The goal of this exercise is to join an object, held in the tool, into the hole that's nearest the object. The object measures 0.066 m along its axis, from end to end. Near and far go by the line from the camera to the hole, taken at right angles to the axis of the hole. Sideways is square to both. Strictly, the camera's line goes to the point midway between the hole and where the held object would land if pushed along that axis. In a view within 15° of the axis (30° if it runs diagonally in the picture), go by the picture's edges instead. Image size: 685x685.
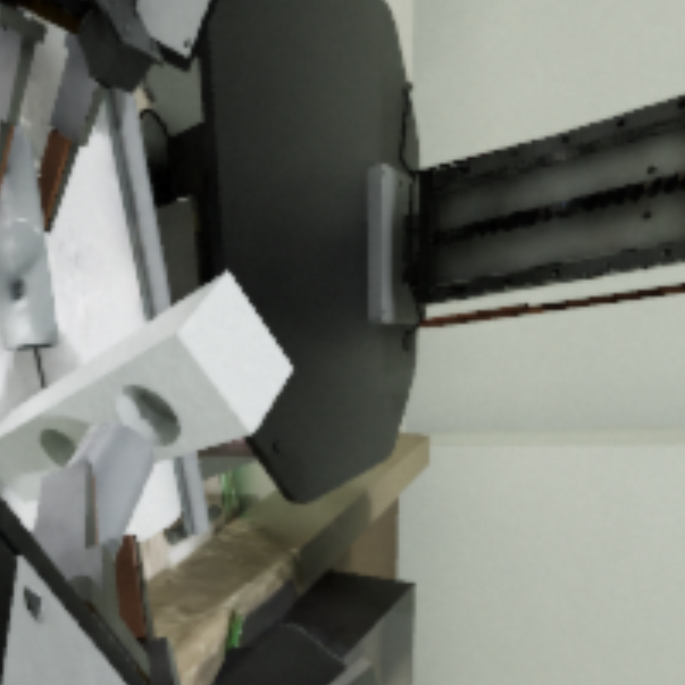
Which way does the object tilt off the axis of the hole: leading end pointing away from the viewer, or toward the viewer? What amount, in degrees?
away, 13°

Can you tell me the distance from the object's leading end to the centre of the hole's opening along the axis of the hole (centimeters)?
1.76 cm

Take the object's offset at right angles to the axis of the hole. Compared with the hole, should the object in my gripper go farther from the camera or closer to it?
It should go closer to the camera.

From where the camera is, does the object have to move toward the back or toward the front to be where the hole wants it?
front

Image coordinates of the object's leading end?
(119, 451)

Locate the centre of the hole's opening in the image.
(147, 416)

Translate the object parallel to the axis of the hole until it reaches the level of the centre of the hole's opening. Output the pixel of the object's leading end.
(142, 421)

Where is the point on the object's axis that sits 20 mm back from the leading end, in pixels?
(102, 488)
